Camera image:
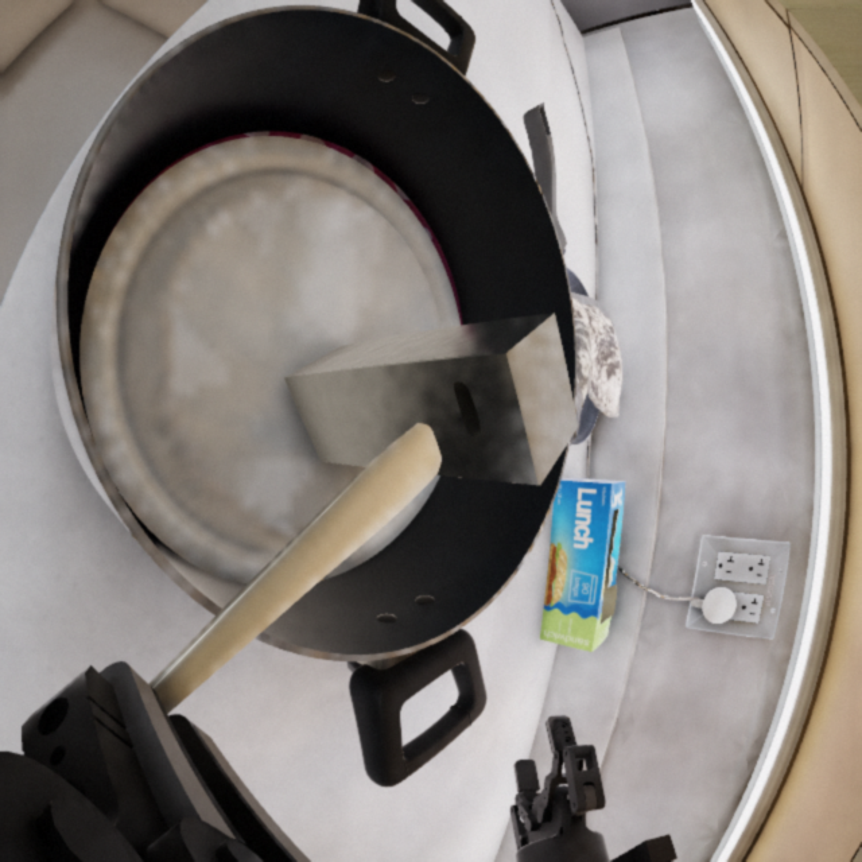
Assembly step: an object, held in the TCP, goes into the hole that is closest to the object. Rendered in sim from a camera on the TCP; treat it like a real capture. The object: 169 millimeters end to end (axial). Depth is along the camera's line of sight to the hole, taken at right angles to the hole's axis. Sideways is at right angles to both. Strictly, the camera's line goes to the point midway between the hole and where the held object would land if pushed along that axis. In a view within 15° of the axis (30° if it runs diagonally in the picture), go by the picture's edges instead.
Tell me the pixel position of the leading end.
[434, 443]

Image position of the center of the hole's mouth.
[468, 410]

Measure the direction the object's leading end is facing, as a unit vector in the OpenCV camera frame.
[0.55, -0.50, 0.66]

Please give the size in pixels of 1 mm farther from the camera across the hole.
2.5

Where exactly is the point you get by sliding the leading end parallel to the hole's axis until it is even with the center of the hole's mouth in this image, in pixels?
[479, 401]

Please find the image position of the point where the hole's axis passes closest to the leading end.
[422, 452]

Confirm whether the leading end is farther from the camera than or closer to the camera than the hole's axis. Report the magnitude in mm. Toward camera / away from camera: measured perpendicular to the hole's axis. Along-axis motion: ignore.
Closer, 5.7 mm

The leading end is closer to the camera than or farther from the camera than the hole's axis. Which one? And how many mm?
Closer, 5.7 mm

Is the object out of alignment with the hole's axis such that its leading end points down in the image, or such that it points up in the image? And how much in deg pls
Up, 1°

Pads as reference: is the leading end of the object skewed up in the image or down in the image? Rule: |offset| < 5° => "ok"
ok

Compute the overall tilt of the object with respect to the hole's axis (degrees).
1°
